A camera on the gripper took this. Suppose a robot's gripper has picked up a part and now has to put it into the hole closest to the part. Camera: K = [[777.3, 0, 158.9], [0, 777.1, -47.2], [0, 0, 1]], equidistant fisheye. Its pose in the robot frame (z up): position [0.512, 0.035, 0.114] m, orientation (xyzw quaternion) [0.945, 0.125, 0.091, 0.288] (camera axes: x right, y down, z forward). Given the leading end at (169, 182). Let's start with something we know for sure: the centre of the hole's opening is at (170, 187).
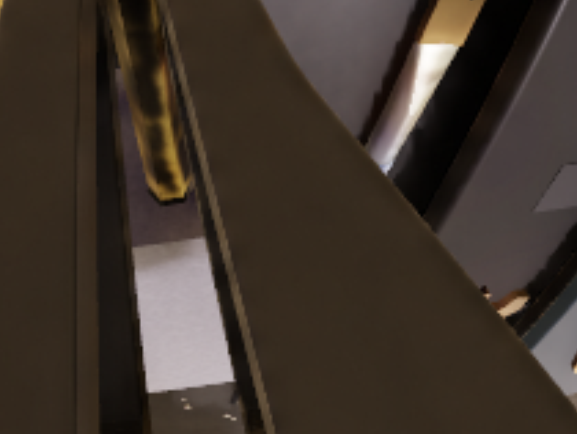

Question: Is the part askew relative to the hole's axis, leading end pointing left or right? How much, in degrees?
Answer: 0 degrees
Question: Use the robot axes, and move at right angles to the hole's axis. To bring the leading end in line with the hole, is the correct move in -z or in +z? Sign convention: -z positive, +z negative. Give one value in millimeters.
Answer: 1.6
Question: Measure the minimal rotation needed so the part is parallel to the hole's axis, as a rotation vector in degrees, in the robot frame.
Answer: [-6, -3, 0]
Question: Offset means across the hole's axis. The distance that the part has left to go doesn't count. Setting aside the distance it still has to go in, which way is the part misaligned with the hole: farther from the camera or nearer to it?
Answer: Nearer
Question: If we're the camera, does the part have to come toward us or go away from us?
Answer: away from us
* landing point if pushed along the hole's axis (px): (172, 195)
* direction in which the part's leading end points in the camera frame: [0.11, 0.74, 0.67]
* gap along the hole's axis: 3.6 mm
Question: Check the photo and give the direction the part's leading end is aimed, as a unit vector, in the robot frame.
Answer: [0.40, -0.91, -0.12]
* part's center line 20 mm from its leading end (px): (156, 112)
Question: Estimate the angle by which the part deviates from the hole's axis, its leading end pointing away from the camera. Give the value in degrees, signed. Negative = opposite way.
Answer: 7
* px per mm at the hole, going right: 5.9
